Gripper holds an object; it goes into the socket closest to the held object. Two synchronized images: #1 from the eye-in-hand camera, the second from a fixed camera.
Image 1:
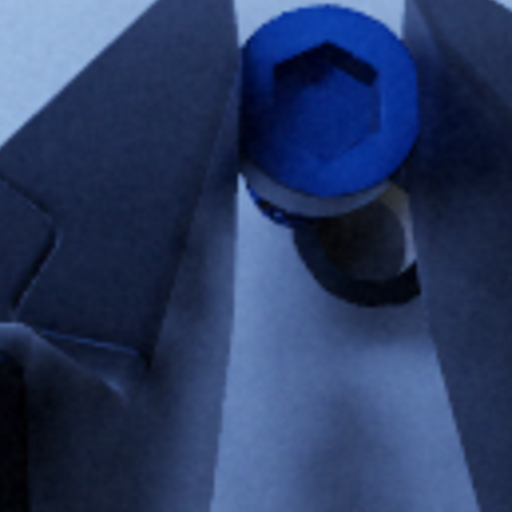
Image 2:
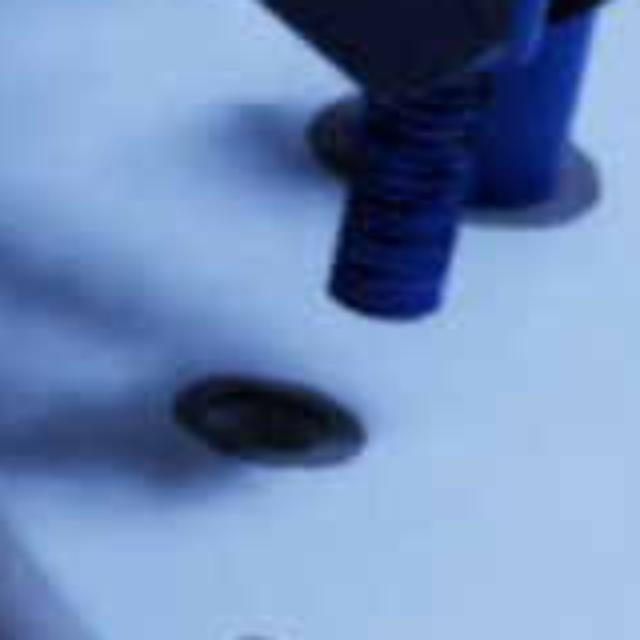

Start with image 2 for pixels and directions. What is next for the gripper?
Move the object 5.8 mm left and 4.8 mm towards the camera. Then guide it straight in.

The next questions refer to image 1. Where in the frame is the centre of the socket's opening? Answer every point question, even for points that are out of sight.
(370, 227)

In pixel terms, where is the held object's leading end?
(294, 176)

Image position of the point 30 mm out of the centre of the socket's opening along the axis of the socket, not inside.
(426, 164)

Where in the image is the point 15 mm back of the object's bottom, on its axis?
(309, 139)

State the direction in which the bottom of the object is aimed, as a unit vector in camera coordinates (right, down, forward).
[-0.01, 0.34, 0.94]

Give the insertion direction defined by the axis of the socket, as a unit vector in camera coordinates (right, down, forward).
[-0.01, 0.34, 0.94]

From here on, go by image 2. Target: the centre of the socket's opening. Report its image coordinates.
(269, 421)

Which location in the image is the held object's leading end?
(383, 297)

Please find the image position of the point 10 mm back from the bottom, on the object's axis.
(412, 167)

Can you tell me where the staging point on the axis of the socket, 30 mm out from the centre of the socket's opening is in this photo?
(353, 27)

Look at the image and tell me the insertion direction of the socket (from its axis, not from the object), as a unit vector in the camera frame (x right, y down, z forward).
[-0.22, 0.89, 0.39]

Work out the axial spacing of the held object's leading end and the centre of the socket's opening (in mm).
8.6

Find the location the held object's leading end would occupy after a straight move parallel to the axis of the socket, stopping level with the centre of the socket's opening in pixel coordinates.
(359, 407)

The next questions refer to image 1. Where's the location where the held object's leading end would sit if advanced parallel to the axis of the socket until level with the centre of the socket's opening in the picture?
(286, 193)
